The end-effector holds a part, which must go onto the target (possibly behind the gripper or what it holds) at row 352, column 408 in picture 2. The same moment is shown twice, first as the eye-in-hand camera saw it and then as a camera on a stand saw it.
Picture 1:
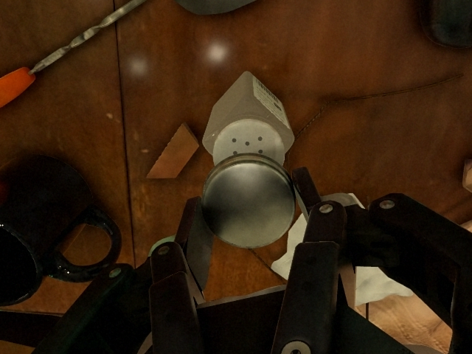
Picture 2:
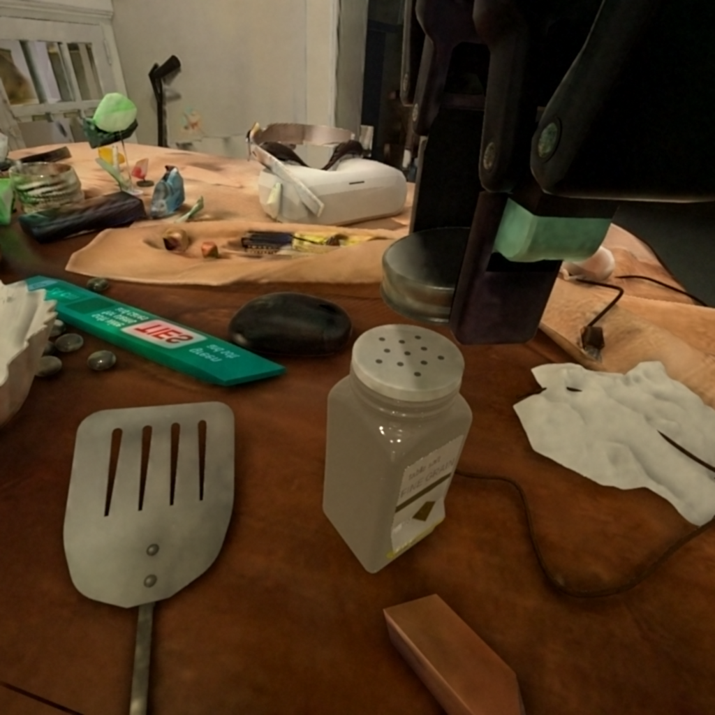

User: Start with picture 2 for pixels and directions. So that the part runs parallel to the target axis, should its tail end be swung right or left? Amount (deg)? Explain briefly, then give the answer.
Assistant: Leading end at (453, 287)
10 mm back along its center line: (455, 257)
If it were straight, that would be at (460, 257)
The difference has a component of 4.8 px left
At about 3.47 px/mm, that's 4.8 / 3.47 = 1.4 mm
Its tail end leans asin(1.4 / 10) = 8° that way, so its leading end points right
Answer: 8 degrees right
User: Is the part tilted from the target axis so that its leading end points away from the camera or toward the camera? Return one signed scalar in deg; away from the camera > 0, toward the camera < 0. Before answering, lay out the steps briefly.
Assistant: If it were straight, the part would be seen about 65° from end-on
It's seen about 61° from end-on
Its tail end leans 65 - 61 = 4° toward the camera, so its leading end points away from the camera
Answer: 4
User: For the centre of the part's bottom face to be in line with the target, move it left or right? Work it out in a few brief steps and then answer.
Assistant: Leading end at (453, 287), target at (408, 352)
Gap along the axis ≈ 27.0 mm
Pushed straight on, it lands at (436, 358)
Its miss has a component of 28.8 px right
Scale that way ≈ 2.91 px/mm
Offset = 28.8 / 2.91 = 9.9 mm
Answer: left
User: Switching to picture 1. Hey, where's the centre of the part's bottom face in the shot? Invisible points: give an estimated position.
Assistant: (248, 197)
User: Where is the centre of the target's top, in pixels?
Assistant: (248, 156)
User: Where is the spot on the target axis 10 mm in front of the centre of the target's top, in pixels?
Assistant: (249, 164)
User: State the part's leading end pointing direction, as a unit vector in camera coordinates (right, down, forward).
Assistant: [0.07, -0.31, 0.95]
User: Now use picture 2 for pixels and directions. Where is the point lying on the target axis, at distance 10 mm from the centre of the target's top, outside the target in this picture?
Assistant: (412, 328)
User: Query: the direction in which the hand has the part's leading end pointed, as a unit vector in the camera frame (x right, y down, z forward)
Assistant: [0.08, 0.79, 0.61]
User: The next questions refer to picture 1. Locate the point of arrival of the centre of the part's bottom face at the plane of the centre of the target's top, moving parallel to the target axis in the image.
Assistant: (248, 173)
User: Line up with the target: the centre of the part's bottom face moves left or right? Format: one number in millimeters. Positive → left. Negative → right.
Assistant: -0.7
